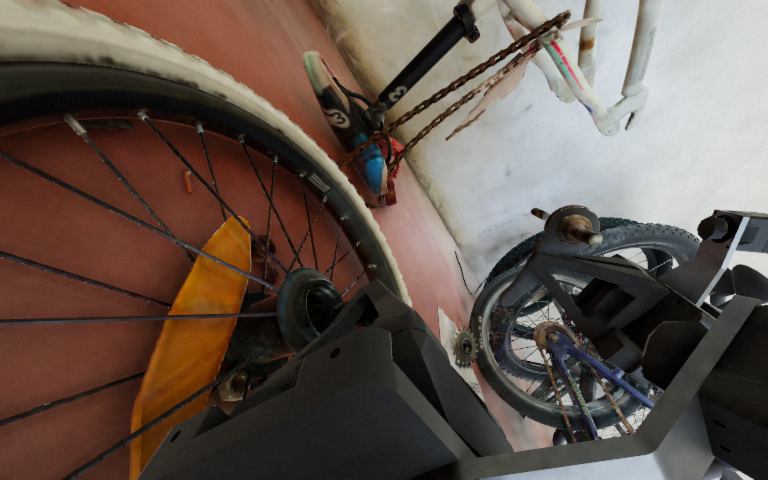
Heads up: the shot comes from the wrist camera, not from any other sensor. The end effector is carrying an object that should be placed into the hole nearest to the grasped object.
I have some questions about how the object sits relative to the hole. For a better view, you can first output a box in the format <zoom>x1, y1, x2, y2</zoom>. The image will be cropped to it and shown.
<zoom>270, 230, 440, 400</zoom>
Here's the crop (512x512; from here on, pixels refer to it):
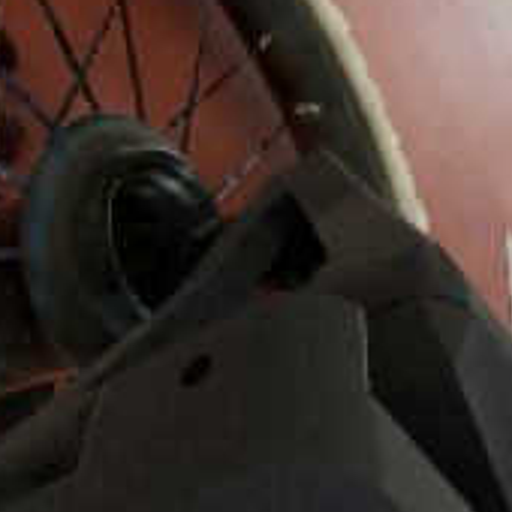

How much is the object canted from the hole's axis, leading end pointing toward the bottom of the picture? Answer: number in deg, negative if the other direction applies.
-3

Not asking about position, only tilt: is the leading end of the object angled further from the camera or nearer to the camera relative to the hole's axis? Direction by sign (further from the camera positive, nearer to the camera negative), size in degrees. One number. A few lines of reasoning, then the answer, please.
Leading end at (215, 281)
20 mm back along its center line: (289, 262)
If it were straight, that would be at (297, 254)
The difference has a component of 8.8 px nearer to the camera
At about 2.67 px/mm, that's 8.8 / 2.67 = 3.3 mm
Its back end leans asin(3.3 / 20) = 9° that way, so its leading end points further from the camera
Answer: 9

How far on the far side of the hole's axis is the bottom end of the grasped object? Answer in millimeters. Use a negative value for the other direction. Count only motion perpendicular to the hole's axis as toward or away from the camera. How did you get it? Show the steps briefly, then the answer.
Leading end at (215, 281), hole at (173, 235)
Gap along the axis ≈ 3.8 mm
Pushed straight in, it lands at (201, 286)
Its miss has a component of 13.0 px further from the camera
Scale that way ≈ 3.08 px/mm
Offset = 13.0 / 3.08 = 4.2 mm
Answer: 4.2

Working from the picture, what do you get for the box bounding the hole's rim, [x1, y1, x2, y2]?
[112, 154, 225, 322]

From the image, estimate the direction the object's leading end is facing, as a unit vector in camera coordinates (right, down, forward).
[-0.79, 0.34, 0.52]

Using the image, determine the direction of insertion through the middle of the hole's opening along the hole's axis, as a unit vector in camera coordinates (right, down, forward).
[-0.85, 0.38, 0.37]

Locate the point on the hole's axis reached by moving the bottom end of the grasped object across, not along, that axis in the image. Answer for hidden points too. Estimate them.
(187, 229)
